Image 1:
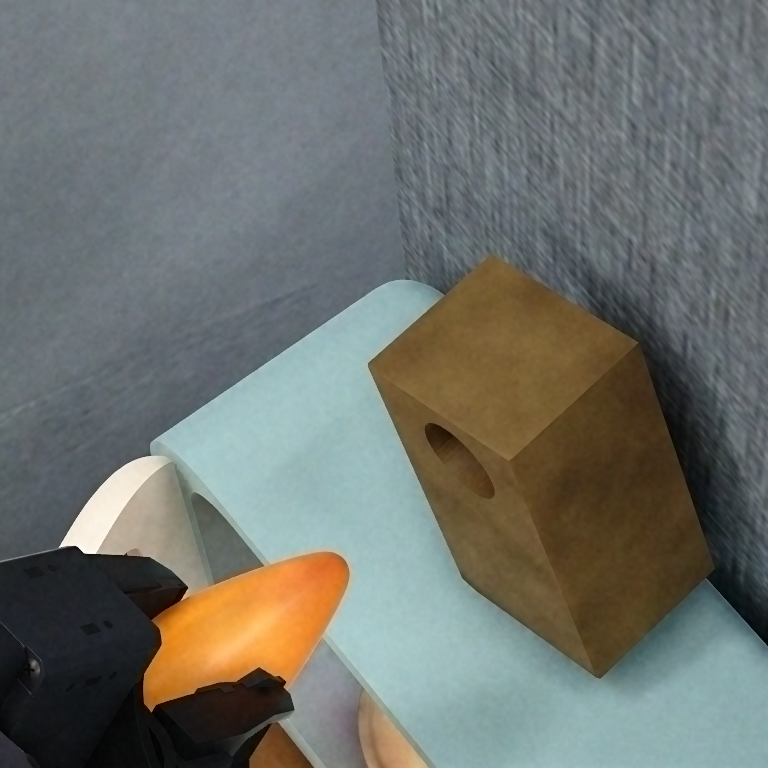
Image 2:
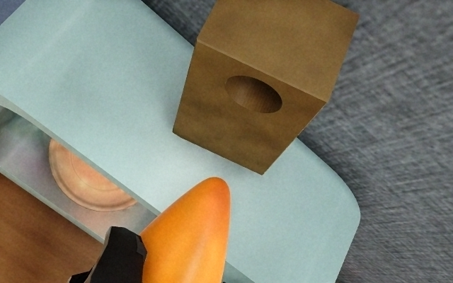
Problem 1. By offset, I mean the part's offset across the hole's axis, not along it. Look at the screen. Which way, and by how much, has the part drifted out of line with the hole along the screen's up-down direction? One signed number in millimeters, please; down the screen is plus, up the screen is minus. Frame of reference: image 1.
-1 mm
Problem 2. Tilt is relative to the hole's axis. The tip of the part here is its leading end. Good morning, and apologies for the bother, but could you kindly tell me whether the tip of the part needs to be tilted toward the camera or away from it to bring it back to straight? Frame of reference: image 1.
Away
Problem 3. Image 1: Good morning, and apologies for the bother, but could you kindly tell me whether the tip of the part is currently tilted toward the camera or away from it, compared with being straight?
Toward
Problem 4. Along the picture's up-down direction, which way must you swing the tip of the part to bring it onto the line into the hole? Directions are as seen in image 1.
Upward
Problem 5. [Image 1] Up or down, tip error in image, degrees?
Down 3°
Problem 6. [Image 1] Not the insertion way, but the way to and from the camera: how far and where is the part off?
3 mm too close to the camera
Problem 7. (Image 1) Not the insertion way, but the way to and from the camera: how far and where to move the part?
3 mm farther from the camera
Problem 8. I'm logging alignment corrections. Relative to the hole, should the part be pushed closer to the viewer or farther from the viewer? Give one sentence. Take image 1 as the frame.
It should be pushed farther from the viewer.
